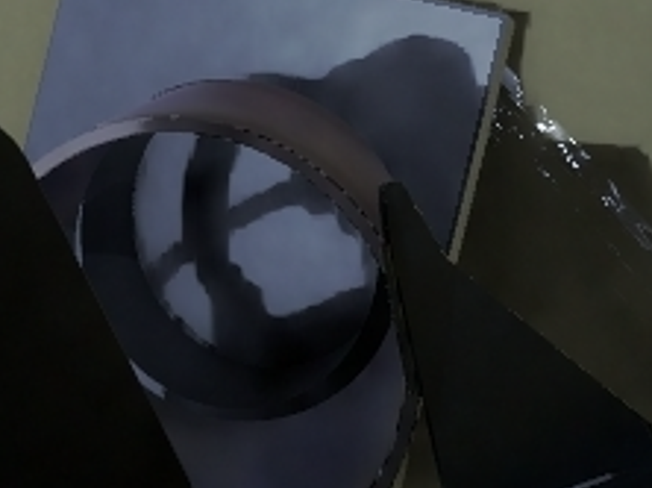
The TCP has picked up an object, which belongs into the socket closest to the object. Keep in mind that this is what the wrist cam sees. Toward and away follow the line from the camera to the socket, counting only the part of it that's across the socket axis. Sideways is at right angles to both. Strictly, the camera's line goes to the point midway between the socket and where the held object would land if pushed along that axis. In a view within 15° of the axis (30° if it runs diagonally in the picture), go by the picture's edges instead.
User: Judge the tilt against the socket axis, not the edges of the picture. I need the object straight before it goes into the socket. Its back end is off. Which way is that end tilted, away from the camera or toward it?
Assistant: Toward the camera.

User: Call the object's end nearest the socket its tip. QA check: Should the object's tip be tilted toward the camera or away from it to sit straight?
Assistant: The tip should be tilted 5° toward the camera.

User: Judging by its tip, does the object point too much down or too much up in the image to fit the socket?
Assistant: up

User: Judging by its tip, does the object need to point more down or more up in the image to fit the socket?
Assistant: down

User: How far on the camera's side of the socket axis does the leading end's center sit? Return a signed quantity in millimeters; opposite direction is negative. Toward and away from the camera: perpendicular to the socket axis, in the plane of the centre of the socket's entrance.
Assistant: 10.1

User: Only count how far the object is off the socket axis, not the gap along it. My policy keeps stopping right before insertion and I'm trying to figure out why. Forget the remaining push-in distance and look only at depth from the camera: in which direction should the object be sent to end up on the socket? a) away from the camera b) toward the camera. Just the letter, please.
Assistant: a
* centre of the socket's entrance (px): [219, 240]
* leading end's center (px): [233, 256]
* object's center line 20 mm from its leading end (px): [213, 291]
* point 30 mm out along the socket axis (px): [166, 270]
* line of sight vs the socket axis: 26 deg
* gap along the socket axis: 18.2 mm
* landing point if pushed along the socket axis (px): [260, 239]
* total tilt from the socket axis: 12 deg
